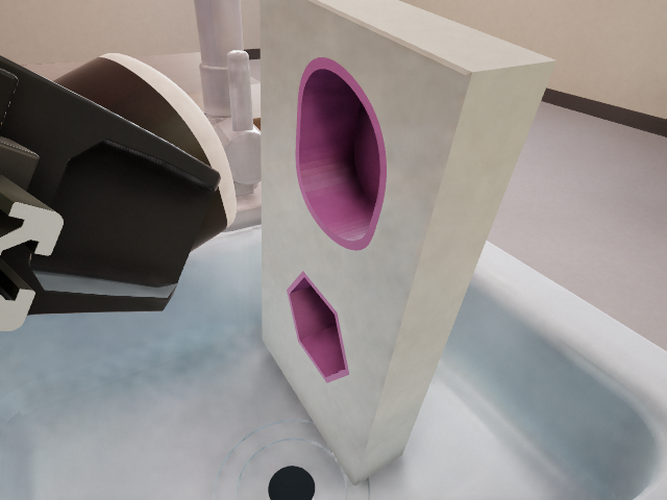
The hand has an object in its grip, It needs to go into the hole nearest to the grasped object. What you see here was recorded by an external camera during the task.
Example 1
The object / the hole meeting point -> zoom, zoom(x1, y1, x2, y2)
zoom(70, 0, 480, 410)
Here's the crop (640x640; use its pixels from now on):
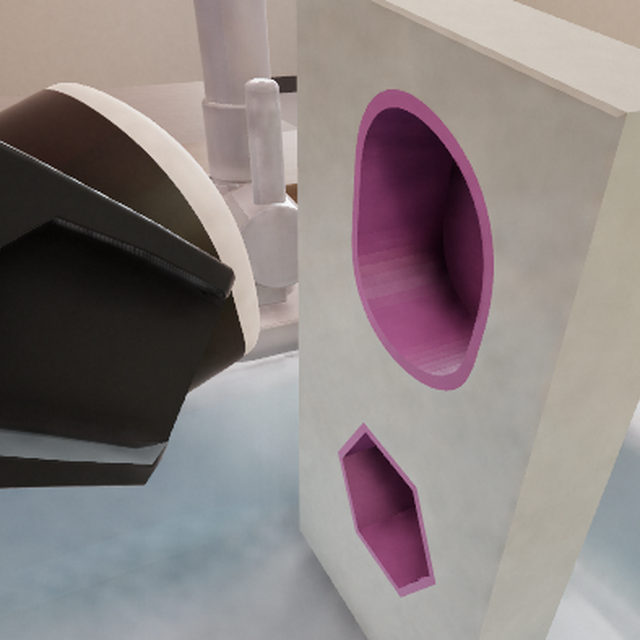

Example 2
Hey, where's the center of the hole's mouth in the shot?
(410, 247)

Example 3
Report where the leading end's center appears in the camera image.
(182, 215)

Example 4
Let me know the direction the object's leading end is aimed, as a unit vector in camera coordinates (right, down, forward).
[0.61, -0.62, 0.49]

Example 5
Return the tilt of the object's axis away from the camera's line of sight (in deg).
65

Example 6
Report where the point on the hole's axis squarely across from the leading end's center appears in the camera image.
(196, 295)

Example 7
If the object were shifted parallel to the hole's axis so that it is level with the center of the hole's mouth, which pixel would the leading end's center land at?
(409, 177)

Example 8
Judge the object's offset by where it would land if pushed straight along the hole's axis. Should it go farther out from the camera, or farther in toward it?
Farther out from the camera, 3.6 mm.

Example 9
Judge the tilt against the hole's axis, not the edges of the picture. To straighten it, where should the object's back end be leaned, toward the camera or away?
It should be leaned away from the camera.

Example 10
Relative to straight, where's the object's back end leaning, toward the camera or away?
It's leaning toward the camera.
